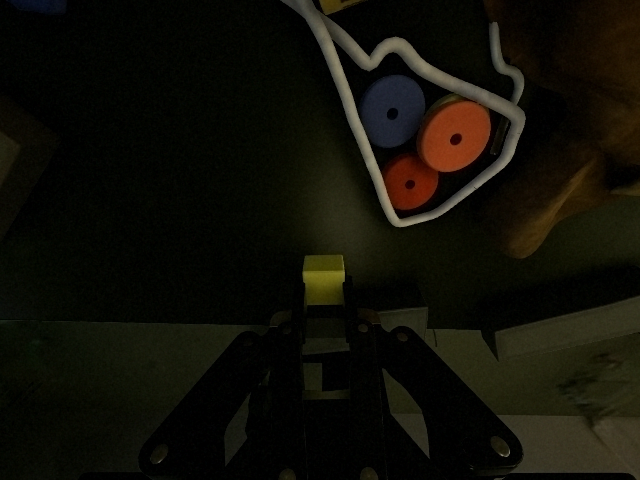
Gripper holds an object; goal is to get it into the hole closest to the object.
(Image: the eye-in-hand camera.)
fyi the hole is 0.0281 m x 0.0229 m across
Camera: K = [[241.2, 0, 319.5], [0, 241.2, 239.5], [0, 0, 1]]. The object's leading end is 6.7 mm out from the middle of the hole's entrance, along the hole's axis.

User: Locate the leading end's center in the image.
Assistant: (324, 295)

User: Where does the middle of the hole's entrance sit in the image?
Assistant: (321, 294)

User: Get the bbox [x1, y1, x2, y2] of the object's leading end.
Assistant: [305, 285, 344, 306]

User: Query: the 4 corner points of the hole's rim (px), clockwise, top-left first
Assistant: (304, 284), (339, 283), (340, 305), (302, 306)

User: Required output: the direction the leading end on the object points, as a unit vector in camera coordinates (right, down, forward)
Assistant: [0.04, 0.89, 0.44]

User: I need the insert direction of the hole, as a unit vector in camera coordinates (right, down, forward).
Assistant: [0.04, 0.85, 0.53]

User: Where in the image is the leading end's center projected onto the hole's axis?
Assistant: (321, 287)

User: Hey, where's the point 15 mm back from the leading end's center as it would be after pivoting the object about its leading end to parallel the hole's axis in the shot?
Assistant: (324, 279)

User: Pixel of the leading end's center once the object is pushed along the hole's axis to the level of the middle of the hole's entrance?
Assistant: (325, 301)

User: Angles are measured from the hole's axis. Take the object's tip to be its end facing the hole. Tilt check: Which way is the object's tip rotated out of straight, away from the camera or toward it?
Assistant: The tip is rotated 6° toward the camera.

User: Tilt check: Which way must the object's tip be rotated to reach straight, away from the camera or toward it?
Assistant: The tip must be rotated 6° away from the camera.

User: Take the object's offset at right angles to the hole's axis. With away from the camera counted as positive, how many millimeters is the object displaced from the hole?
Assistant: -8.0 mm

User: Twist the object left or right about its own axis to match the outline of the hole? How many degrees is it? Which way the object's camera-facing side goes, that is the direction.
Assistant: 0°
